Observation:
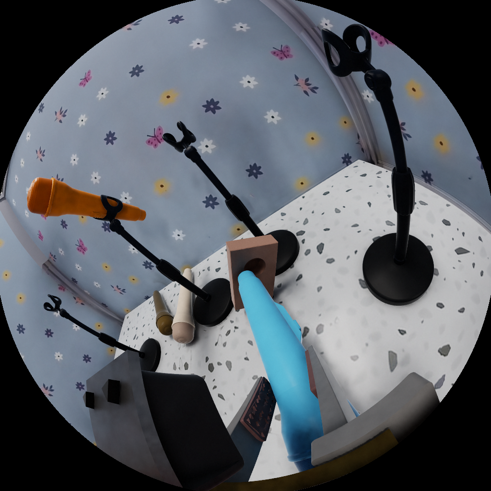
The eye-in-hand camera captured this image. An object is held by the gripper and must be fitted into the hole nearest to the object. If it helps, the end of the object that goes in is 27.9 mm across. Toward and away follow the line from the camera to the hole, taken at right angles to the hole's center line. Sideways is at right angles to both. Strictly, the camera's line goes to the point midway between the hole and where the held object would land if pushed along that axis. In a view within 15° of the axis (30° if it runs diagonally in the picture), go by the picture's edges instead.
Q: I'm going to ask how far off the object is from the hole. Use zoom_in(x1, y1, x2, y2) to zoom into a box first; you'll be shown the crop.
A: zoom_in(190, 220, 320, 350)
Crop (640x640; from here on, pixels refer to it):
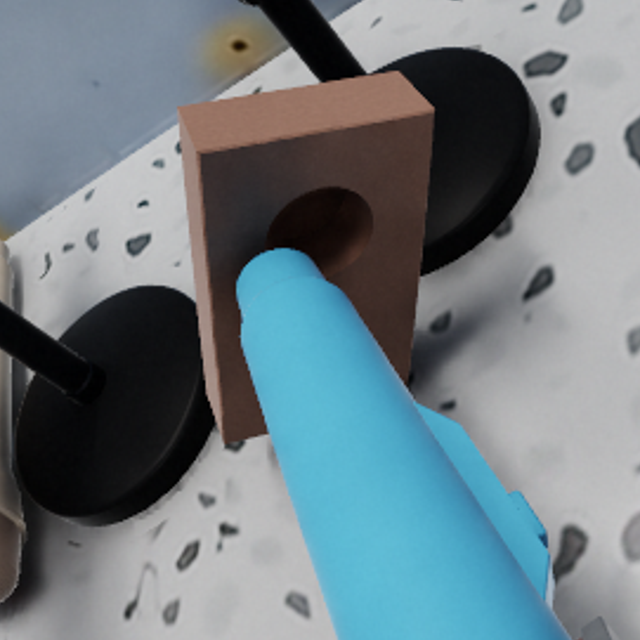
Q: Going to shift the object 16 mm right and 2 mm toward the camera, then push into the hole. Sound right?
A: Not yet. Swing the object's rear end 9 deg away from the camera, pivoting on its leading end. Then make that move, and push it straight in.
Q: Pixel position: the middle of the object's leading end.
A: (276, 282)
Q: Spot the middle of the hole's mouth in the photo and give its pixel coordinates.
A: (320, 235)
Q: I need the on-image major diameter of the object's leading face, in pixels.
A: 85 px
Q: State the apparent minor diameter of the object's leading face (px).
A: 69 px
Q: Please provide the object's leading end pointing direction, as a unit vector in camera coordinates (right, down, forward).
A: [-0.24, -0.35, 0.90]
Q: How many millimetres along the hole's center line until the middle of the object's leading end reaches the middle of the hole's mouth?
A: 6 mm
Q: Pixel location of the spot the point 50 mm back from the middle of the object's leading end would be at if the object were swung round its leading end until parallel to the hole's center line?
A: (341, 417)
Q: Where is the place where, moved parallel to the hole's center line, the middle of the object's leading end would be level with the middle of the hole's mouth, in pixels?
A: (270, 269)
